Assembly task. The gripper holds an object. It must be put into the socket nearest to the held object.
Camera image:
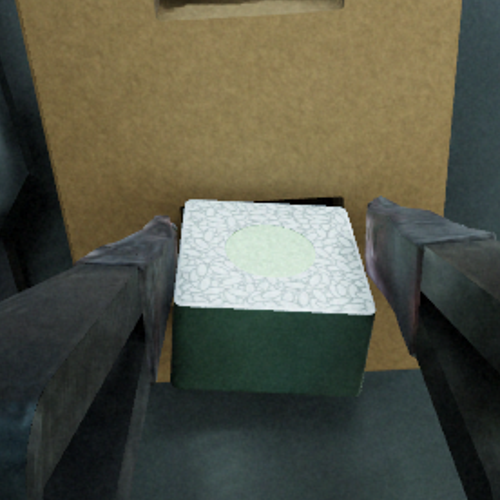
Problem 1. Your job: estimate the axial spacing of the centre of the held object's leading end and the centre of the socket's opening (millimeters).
2.5
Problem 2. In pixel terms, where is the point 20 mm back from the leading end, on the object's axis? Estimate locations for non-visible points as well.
[266, 295]
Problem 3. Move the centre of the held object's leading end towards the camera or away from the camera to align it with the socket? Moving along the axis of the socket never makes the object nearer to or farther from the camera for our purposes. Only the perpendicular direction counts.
away
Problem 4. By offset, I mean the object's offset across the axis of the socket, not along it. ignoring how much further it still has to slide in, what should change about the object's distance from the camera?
make it farther
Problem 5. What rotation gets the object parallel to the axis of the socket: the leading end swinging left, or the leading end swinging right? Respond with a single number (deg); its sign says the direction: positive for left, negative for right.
-0.2
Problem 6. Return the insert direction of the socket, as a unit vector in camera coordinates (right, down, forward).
[-0.01, -0.48, 0.88]
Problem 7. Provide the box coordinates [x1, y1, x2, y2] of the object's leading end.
[182, 197, 345, 281]
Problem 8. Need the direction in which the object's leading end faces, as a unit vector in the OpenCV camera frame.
[-0.01, -0.44, 0.90]
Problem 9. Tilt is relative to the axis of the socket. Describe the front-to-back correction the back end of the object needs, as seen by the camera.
Leaning away from the camera
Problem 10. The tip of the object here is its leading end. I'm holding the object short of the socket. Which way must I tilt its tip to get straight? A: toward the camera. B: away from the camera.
A
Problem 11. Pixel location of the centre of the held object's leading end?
[262, 240]
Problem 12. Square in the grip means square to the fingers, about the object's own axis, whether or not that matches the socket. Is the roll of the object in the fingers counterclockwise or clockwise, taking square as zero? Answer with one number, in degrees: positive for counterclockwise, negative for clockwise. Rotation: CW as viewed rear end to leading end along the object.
-6.8
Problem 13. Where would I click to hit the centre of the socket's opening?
[263, 239]
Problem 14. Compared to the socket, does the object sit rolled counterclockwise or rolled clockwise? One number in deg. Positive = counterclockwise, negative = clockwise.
-7.6
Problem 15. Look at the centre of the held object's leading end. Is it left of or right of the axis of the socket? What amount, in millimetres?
0.4 mm left
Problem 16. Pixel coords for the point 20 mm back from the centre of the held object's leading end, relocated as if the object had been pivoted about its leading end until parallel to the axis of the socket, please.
[265, 299]
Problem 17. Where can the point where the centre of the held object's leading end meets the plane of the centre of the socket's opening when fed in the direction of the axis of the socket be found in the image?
[261, 234]
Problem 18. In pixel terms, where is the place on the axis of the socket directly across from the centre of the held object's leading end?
[264, 246]
